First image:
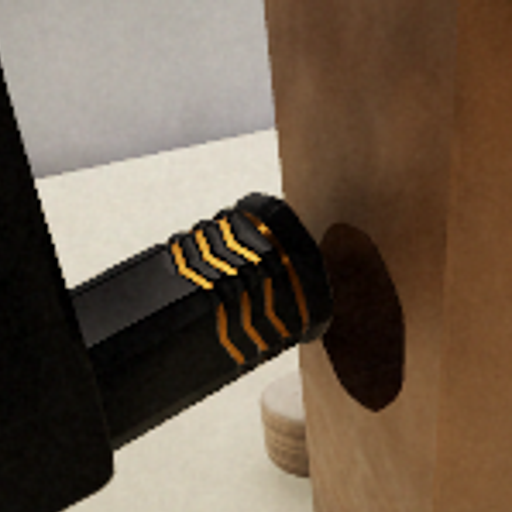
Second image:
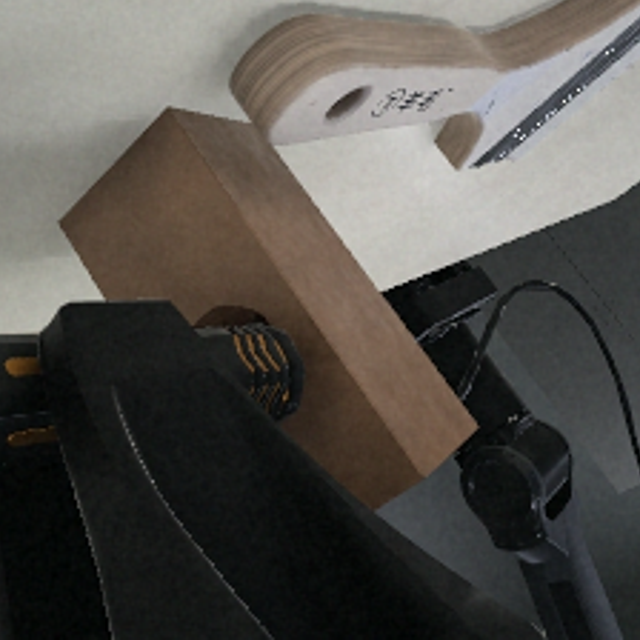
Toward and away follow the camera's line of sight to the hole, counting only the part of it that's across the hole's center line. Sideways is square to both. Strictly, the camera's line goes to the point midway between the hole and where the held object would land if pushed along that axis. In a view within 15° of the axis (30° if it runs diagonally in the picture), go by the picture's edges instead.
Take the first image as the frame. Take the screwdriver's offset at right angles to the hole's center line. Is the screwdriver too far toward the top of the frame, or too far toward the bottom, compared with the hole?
Too far toward the top
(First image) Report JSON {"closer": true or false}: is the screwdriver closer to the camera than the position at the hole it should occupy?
{"closer": false}
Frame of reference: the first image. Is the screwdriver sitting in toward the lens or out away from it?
out
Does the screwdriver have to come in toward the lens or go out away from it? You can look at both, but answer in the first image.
in
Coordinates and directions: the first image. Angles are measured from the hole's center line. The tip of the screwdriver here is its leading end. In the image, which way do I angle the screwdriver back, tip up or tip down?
Tip down
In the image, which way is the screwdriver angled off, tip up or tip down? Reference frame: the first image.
Tip up
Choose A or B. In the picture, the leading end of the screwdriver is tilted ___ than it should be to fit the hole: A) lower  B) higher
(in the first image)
B
